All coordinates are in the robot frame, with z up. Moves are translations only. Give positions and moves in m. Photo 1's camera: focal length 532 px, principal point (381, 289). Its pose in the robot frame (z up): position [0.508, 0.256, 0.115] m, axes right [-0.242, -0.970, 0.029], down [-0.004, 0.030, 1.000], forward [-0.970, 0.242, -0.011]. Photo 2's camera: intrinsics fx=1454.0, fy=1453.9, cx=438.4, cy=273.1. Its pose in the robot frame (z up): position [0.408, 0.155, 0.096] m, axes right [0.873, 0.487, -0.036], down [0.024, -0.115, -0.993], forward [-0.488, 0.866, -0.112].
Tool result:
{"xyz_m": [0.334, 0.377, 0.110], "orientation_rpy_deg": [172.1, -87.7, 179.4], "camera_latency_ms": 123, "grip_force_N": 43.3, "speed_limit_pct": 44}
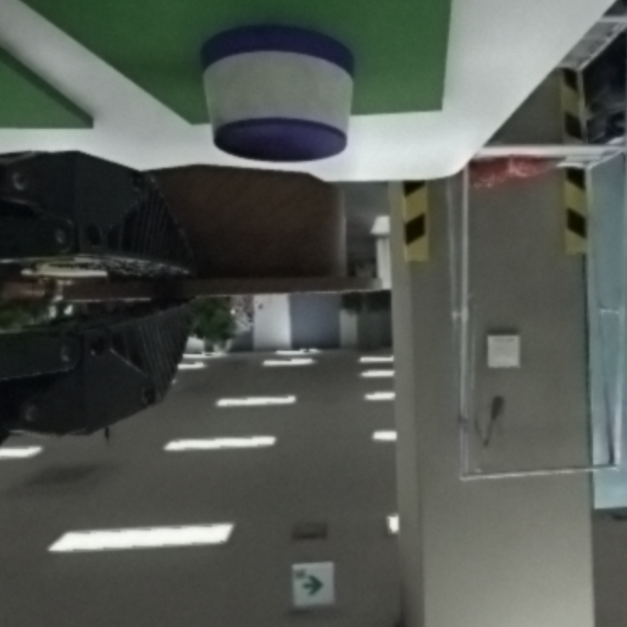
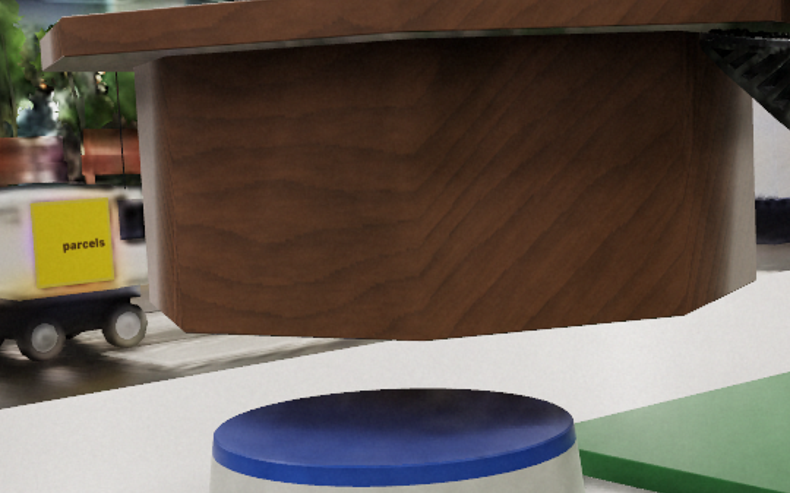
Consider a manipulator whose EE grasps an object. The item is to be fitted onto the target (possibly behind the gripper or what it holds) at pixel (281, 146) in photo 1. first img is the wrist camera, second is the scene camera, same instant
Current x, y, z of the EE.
[0.334, 0.377, 0.110]
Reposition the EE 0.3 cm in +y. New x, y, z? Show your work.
Now at [0.334, 0.377, 0.110]
Move by [0.000, 0.003, 0.000]
x: 0.334 + 0.000 = 0.334
y: 0.377 + 0.003 = 0.380
z: 0.110 + 0.000 = 0.110
So: [0.334, 0.380, 0.110]
